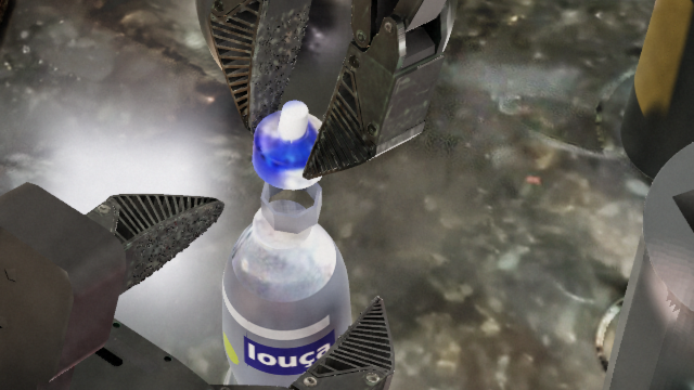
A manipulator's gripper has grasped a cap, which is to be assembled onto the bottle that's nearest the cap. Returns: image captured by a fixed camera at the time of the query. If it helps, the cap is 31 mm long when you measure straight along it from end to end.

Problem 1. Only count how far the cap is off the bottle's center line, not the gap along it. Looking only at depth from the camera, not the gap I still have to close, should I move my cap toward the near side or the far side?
Toward the near side.

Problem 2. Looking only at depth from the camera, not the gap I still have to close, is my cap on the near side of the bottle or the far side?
It's on the far side.

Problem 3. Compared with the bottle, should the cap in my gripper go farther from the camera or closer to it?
It should go closer to the camera.

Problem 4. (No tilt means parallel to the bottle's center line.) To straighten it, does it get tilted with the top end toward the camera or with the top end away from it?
Top toward

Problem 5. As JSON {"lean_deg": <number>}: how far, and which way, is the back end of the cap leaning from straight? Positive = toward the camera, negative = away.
{"lean_deg": -5}

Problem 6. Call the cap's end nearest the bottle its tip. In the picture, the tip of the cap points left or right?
left

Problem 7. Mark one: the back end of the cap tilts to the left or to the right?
right
